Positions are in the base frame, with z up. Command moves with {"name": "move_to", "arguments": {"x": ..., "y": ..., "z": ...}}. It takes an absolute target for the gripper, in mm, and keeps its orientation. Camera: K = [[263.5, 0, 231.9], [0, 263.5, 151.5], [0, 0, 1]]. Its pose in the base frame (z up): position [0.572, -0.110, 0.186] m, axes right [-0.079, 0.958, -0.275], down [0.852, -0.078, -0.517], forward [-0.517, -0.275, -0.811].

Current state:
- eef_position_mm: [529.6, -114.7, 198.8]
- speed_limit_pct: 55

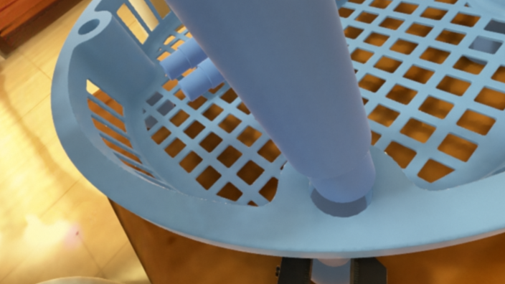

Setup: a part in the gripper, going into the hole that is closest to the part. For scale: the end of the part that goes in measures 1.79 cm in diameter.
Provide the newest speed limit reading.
55%
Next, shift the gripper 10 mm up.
{"name": "move_to", "arguments": {"x": 529.6, "y": -114.7, "z": 208.8}}
